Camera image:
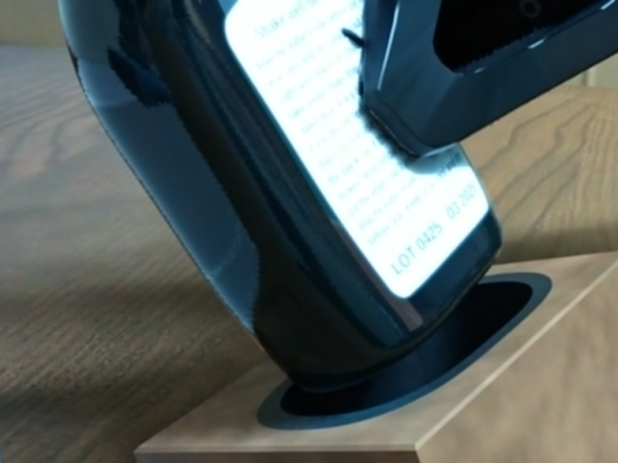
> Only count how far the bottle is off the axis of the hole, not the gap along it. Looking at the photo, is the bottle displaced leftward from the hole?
No
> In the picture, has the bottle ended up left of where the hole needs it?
No
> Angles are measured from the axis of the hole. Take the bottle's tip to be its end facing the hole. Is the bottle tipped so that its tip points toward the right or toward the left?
Its tip points toward the right.
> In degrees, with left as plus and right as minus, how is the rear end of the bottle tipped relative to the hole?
+15°
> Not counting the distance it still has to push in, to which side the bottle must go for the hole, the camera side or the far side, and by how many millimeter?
To the far side, 5.4 mm.
